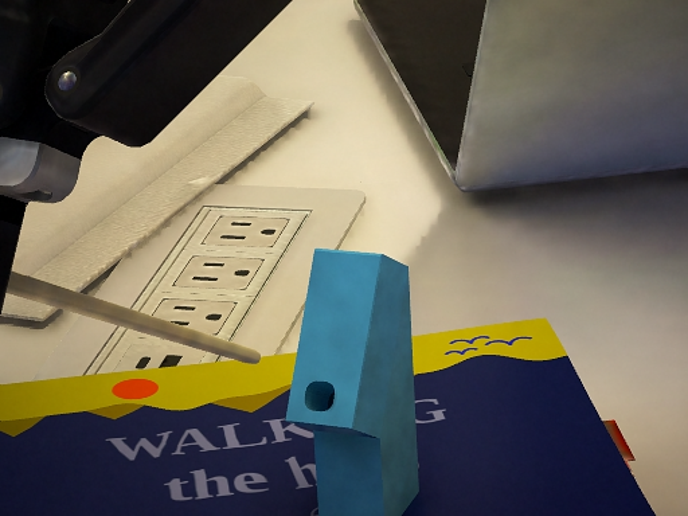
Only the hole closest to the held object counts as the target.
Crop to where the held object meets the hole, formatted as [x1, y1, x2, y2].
[190, 290, 370, 470]
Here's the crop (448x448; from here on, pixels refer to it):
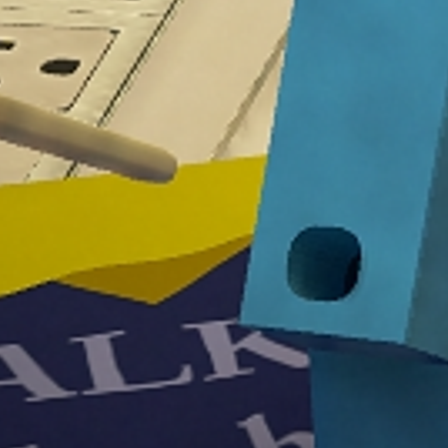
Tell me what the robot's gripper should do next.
Shift the held object 0.4 cm down in the image and 0.7 cm towards the camera. Then push it straight in.
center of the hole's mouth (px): (323, 263)
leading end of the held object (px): (164, 168)
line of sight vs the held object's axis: 30°
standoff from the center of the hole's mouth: 2.6 cm
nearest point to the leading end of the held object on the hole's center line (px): (206, 221)
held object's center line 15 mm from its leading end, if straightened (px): (93, 141)
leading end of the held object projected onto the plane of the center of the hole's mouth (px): (282, 212)
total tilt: 2°
